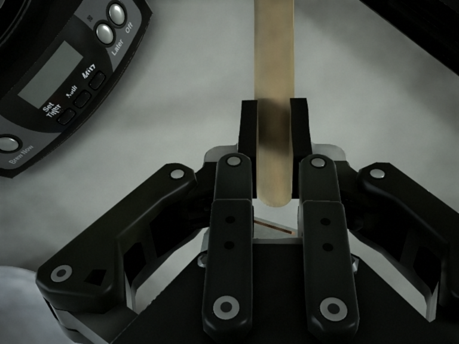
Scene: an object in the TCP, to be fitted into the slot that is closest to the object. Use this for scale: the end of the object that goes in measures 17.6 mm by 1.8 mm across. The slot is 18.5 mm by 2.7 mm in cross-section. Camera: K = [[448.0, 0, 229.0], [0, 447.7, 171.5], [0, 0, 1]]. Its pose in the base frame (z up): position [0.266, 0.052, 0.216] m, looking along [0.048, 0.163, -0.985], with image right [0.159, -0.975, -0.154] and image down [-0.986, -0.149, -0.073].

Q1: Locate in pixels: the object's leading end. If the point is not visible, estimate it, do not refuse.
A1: (274, 206)
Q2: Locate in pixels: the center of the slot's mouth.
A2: (271, 226)
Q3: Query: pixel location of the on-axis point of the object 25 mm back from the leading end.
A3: (274, 158)
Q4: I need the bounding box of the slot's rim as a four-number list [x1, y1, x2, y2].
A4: [251, 219, 292, 234]
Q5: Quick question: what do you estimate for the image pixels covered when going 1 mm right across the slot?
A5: 2.2
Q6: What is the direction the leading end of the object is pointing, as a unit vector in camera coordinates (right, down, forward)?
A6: [0.04, 0.90, 0.44]
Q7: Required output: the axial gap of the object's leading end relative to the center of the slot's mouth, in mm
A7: 4.8 mm
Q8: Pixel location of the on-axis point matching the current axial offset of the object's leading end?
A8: (274, 217)
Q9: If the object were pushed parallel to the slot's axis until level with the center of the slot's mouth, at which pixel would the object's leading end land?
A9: (271, 215)
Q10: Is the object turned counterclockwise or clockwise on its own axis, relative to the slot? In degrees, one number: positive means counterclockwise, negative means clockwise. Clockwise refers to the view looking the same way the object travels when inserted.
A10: -3
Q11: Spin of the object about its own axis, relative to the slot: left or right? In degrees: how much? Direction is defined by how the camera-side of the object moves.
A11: left, 3°
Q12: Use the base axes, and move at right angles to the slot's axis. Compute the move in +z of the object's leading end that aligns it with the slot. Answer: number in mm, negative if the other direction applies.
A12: 9.9
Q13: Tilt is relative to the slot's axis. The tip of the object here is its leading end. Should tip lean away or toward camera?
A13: toward
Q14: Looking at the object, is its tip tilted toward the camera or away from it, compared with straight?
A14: away
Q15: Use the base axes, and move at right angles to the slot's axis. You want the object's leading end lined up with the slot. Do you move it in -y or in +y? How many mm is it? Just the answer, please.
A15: -y, 1.3 mm
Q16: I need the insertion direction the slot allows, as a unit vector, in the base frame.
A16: [-0.90, 0.12, -0.41]
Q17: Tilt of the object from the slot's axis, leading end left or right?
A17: right
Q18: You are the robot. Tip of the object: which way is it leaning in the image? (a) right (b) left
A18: a
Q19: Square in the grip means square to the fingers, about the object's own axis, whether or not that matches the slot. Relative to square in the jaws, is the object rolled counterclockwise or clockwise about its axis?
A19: clockwise
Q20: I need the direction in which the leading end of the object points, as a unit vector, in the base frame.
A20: [-0.86, -0.11, -0.50]
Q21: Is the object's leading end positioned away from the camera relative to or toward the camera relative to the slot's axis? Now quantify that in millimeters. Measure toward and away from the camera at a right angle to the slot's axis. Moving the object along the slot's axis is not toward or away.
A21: away, 10.9 mm
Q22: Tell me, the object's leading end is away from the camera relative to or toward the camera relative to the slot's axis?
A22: away
